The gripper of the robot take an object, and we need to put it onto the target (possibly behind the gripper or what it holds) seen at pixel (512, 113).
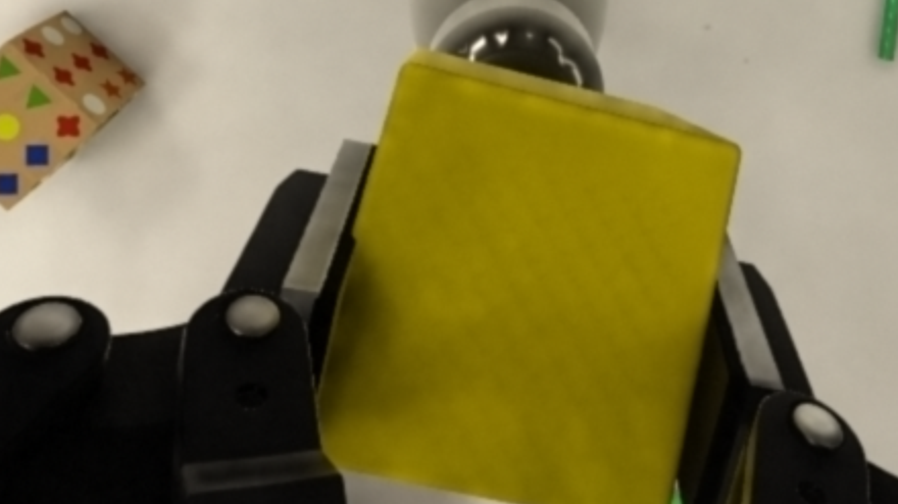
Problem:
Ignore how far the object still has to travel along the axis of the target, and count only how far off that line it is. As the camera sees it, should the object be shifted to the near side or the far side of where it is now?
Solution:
the near side
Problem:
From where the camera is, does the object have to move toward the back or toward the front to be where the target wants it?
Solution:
front
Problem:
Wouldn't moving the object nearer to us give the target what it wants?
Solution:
Yes
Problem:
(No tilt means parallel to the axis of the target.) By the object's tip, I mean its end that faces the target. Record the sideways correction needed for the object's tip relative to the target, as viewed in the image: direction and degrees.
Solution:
Right, 4°
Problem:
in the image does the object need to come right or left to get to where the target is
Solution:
right
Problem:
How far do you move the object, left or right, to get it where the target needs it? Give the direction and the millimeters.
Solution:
1.7 mm right
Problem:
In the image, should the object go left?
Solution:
No
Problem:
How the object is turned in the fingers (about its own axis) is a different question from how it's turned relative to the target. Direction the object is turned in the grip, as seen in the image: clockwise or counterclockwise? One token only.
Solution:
clockwise
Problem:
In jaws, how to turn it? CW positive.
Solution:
-2°
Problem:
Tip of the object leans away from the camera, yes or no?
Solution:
Yes
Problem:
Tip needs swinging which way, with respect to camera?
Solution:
Toward the camera.
